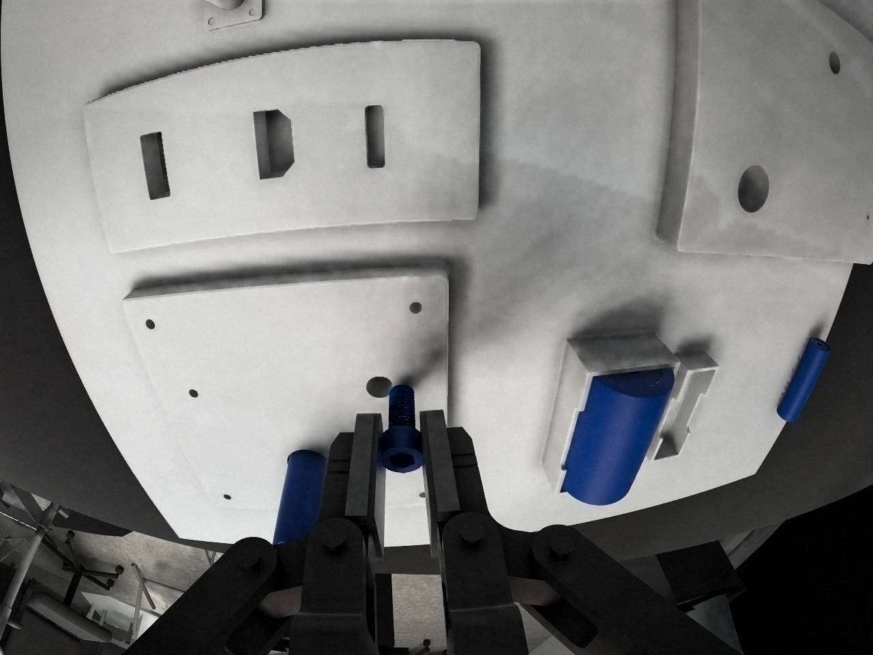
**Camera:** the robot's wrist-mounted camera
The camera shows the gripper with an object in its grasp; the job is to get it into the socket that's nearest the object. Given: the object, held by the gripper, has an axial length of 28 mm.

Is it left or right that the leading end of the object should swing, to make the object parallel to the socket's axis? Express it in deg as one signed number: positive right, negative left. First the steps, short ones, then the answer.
Leading end at x=401, y=392
20 mm back along its center line: x=402, y=438
If it were straight, that would be at x=403, y=434
The difference has a component of 1.7 px left
At about 3.4 px/mm, that's 1.7 / 3.4 = 0.5 mm
Its tail end leans asin(0.5 / 20) = 1° that way, so its leading end points right
Answer: -1
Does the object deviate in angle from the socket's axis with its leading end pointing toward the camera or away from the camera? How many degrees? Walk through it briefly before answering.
Leading end at x=401, y=392
20 mm back along its center line: x=402, y=438
If it were straight, that would be at x=403, y=434
The difference has a component of 4.2 px away from the camera
At about 2.38 px/mm, that's 4.2 / 2.38 = 1.8 mm
Its tail end leans asin(1.8 / 20) = 5° that way, so its leading end points toward the camera
Answer: toward, 5°
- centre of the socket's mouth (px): x=379, y=387
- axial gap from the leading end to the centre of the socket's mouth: 3.0 mm
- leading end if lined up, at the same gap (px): x=379, y=393
